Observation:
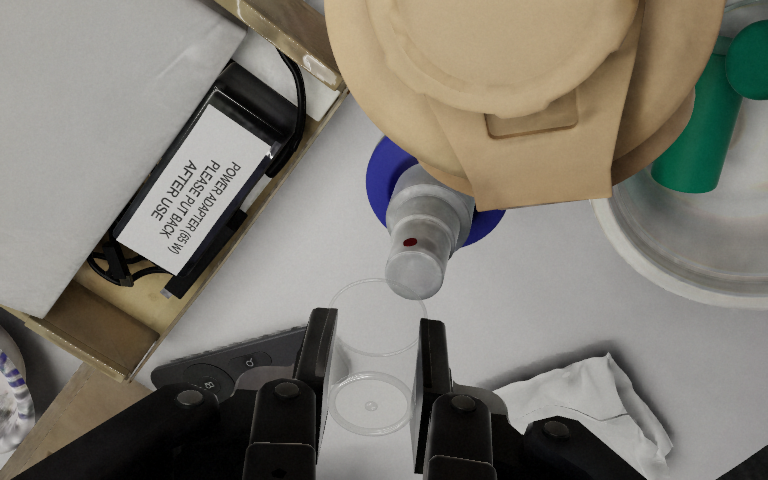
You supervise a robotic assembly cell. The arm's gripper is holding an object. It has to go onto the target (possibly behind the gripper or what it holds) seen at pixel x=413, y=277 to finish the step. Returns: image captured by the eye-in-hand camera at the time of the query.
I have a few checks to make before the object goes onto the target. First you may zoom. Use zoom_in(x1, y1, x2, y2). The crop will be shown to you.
zoom_in(260, 200, 520, 460)
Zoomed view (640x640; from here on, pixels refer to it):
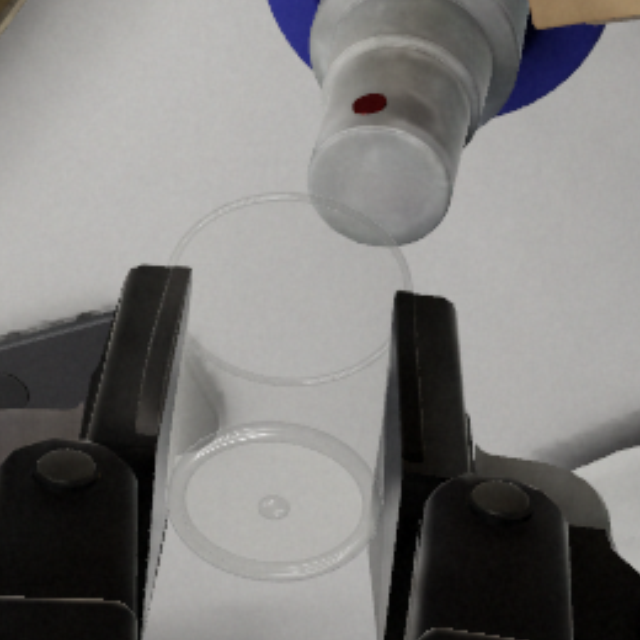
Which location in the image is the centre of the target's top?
x=378, y=189
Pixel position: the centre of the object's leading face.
x=288, y=290
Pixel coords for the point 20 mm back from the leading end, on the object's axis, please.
x=280, y=415
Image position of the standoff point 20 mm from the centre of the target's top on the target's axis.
x=350, y=294
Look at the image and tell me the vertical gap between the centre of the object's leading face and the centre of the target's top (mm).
18.4
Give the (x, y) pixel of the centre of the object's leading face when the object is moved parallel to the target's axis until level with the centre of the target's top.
x=318, y=194
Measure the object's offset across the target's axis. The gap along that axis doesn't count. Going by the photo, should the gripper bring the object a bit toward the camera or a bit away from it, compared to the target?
A bit toward the camera, 3.1 mm.
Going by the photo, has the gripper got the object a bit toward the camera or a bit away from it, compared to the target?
A bit away from the camera, 3.1 mm.
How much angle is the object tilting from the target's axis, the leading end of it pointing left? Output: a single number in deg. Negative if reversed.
8
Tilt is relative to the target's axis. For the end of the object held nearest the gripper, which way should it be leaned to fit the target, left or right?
left
